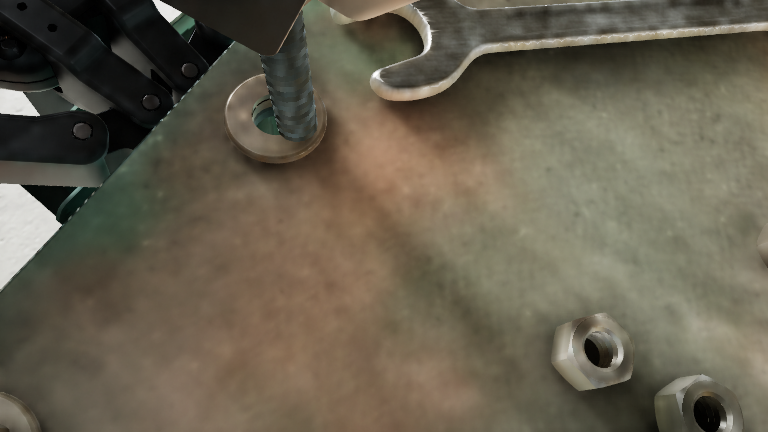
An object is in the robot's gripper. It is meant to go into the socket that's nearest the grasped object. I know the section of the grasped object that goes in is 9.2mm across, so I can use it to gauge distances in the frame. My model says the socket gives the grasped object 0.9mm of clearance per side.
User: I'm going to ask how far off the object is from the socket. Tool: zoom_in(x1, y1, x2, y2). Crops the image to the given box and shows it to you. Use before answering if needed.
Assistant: zoom_in(190, 30, 390, 230)
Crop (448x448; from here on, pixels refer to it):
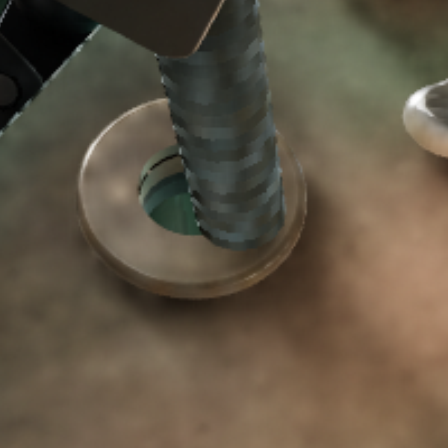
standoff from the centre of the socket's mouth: 0.003 m
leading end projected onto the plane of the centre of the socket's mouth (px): [241, 231]
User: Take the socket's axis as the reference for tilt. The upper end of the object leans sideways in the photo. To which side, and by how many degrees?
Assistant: Left, 8.2°
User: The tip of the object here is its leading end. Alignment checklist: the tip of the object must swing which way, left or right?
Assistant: left
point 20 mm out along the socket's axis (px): [191, 73]
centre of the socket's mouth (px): [192, 189]
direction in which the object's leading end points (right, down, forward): [-0.03, 0.44, 0.90]
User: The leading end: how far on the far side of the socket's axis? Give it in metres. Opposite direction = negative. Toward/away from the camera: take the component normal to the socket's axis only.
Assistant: -0.005
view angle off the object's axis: 35.6°
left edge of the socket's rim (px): [137, 186]
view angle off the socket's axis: 30.9°
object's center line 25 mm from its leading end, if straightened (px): [251, 67]
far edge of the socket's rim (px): [194, 143]
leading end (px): [241, 217]
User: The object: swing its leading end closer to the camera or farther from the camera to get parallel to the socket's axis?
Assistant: farther
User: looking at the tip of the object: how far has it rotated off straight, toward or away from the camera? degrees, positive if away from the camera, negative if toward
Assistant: -5.2°
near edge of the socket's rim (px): [190, 236]
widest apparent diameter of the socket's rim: 109 px
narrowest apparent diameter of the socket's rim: 93 px
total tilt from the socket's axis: 9.7°
